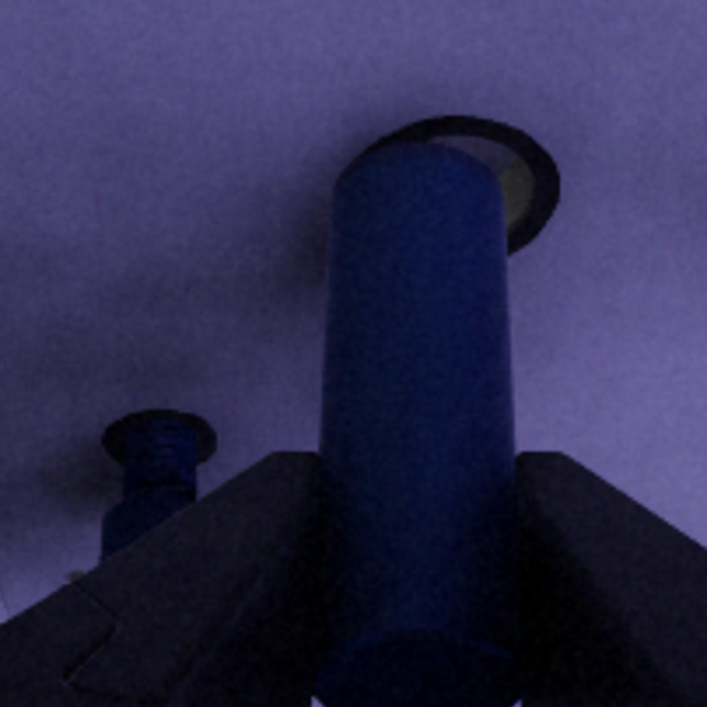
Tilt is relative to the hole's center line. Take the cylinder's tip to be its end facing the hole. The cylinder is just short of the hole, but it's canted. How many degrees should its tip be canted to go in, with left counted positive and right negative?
+5°
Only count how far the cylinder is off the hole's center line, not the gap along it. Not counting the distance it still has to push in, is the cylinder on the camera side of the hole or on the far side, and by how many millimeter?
On the camera side, 5 mm.
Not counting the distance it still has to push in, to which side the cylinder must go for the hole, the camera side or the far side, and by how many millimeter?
To the far side, 5 mm.
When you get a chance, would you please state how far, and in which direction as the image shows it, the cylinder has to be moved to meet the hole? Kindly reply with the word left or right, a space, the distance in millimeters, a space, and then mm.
right 3 mm
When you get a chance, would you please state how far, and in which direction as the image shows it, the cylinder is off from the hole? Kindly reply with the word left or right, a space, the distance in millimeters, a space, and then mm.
left 3 mm
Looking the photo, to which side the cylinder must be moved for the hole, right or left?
Right
